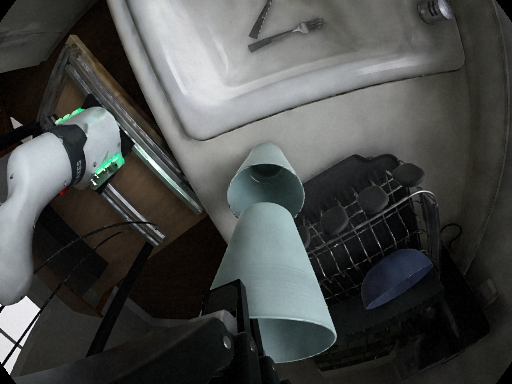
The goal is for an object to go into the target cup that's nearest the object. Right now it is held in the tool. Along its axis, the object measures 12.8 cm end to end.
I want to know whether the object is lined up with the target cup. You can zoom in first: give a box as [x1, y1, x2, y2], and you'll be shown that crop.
[110, 100, 380, 370]
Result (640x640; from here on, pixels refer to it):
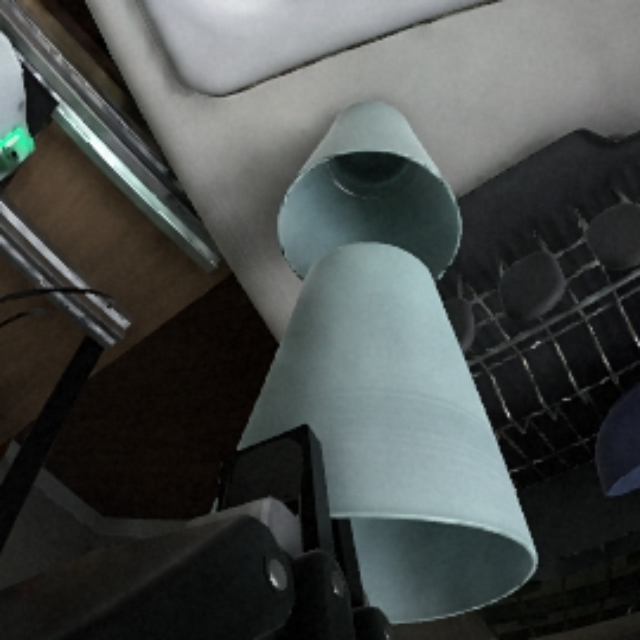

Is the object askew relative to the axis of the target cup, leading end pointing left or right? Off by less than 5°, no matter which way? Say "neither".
neither

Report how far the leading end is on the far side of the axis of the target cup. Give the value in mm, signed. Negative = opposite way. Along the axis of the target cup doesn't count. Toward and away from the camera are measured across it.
10.8

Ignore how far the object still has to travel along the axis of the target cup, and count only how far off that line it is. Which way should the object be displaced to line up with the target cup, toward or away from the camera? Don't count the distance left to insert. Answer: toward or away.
toward

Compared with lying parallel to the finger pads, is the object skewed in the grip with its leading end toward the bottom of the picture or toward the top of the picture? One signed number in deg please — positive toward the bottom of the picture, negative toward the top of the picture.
-8

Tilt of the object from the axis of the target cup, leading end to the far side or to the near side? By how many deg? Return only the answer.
Far side, 1°

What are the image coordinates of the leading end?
[369, 293]

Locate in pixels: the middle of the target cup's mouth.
[369, 234]

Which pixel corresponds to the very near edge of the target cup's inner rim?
[372, 150]

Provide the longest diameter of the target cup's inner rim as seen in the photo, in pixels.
178 px

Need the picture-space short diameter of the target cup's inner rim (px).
151 px

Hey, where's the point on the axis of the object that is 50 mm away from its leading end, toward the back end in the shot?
[367, 378]

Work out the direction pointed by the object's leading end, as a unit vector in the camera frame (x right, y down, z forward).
[0.04, -0.49, 0.87]

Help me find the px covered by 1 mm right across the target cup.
2.1

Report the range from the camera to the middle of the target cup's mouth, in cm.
23.8 cm

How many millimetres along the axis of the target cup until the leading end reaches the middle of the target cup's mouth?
31.4 mm

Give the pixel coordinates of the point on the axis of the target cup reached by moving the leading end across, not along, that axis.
[368, 273]

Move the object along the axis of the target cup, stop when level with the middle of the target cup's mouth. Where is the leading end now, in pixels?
[370, 253]
